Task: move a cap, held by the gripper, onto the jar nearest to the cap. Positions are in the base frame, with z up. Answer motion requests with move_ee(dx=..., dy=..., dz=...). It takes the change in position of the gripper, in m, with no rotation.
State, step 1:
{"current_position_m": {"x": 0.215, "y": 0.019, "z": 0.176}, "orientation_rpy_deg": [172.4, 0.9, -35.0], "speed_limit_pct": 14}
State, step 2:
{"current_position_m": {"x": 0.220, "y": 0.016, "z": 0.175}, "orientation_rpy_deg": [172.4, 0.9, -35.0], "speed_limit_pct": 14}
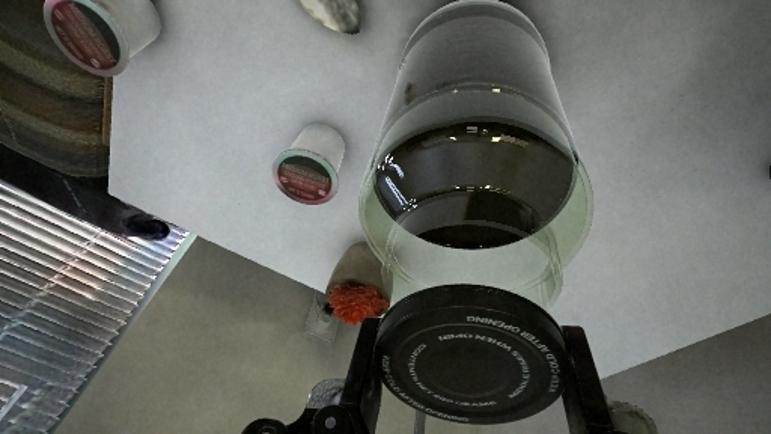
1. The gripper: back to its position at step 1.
move_ee(dx=-0.005, dy=0.003, dz=0.001)
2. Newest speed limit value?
14%
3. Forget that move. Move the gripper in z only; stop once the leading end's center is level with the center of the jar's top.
move_ee(dx=0.000, dy=0.000, dz=-0.010)
